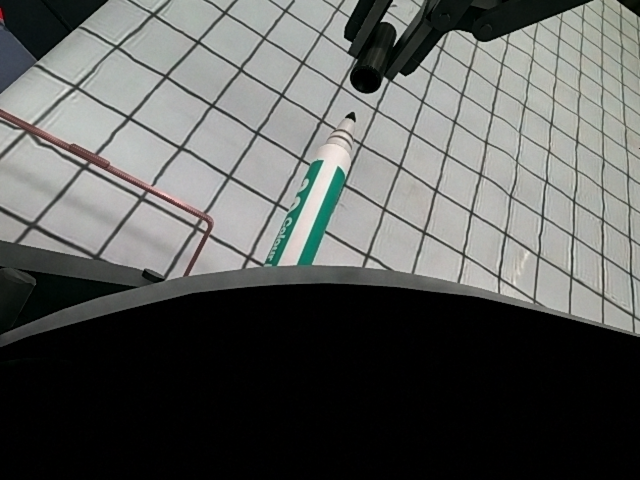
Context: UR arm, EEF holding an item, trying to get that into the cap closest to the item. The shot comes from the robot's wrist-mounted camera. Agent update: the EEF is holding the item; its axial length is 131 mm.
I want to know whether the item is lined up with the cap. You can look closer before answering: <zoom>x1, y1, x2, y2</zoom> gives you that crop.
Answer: <zoom>300, 40, 430, 170</zoom>
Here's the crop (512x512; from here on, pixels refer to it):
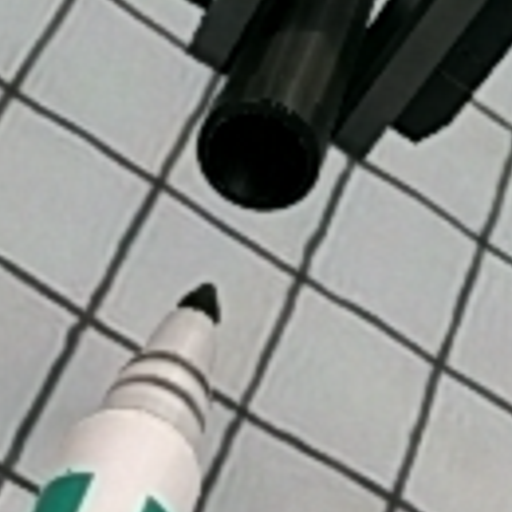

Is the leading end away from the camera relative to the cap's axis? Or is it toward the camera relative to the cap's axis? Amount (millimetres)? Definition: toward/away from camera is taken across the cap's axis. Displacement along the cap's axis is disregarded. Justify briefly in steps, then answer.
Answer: Leading end at (209, 287), cap at (256, 159)
Gap along the axis ≈ 21.7 mm
Pushed straight in, it lands at (253, 179)
Its miss has a component of 19.8 px away from the camera
Scale that way ≈ 6.71 px/mm
Offset = 19.8 / 6.71 = 3.0 mm
Answer: away, 3.0 mm

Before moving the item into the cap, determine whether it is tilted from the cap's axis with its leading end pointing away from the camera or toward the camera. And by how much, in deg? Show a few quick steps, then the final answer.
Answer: Leading end at (209, 287)
30 mm back along its center line: (135, 458)
If it were straight, that would be at (139, 457)
The difference has a component of 2.9 px away from the camera
At about 6.29 px/mm, that's 2.9 / 6.29 = 0.5 mm
Its back end leans asin(0.5 / 30) = 1° that way, so its leading end points toward the camera
Answer: toward, 1°

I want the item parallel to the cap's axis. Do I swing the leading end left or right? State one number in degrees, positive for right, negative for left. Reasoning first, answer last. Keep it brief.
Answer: Leading end at (209, 287)
30 mm back along its center line: (135, 458)
If it were straight, that would be at (139, 457)
The difference has a component of 2.8 px left
At about 9.0 px/mm, that's 2.8 / 9.0 = 0.3 mm
Its back end leans asin(0.3 / 30) = 1° that way, so its leading end points right
Answer: -1
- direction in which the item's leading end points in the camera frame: [0.31, -0.79, 0.53]
